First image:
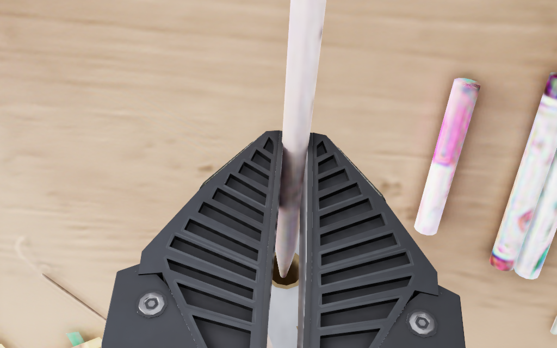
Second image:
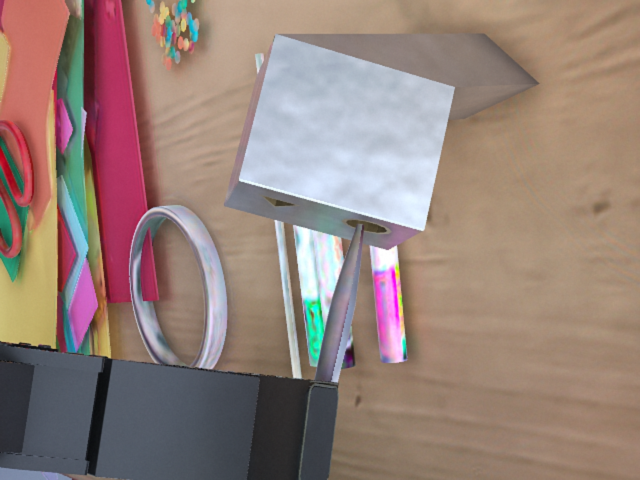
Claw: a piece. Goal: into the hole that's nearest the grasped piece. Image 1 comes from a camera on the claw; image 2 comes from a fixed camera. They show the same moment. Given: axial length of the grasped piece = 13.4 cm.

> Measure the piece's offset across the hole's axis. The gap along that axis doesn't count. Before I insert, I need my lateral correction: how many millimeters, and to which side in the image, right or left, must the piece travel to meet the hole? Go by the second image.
2 mm, right
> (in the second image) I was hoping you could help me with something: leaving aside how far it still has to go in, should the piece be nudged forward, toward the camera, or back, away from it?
back
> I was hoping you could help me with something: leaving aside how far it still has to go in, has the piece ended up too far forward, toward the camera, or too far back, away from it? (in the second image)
forward
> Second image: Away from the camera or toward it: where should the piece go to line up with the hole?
Away from it
